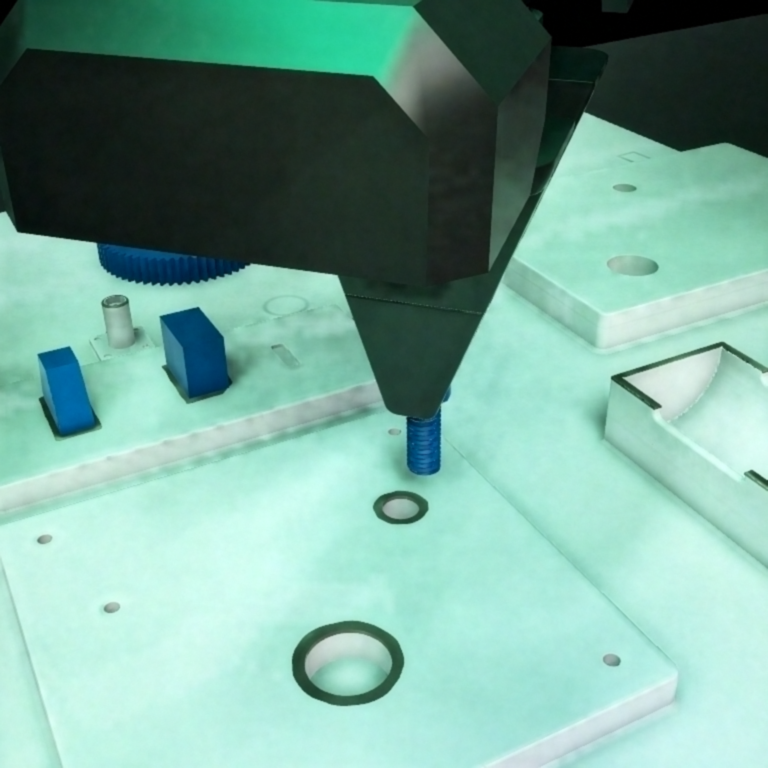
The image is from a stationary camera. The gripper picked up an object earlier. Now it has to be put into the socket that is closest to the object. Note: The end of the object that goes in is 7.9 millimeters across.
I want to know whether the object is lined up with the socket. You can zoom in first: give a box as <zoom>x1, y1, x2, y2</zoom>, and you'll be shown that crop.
<zoom>380, 390, 520, 530</zoom>
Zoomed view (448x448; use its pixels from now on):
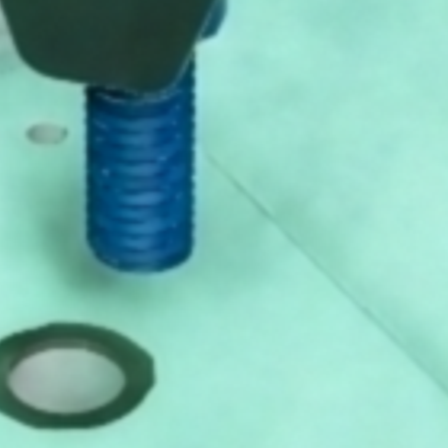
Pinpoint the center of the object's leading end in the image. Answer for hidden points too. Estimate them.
x=140, y=243
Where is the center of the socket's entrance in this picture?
x=66, y=375
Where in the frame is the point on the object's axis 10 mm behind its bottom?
x=139, y=129
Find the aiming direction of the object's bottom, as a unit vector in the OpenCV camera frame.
[0.02, 0.86, 0.51]
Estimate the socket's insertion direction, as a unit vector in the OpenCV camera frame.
[0.02, 0.85, 0.52]
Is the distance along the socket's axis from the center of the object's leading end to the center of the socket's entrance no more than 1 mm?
No
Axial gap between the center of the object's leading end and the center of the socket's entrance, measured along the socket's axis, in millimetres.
8.1 mm
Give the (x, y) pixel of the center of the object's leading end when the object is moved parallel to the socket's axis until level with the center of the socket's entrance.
x=139, y=331
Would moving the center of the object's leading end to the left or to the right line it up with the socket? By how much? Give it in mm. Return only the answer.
5.4 mm left
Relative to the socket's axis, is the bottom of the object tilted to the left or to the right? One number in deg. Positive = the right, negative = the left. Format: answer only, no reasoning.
0
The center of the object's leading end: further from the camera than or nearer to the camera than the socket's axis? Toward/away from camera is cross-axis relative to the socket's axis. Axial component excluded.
Further
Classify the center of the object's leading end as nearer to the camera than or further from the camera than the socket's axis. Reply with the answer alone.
Further
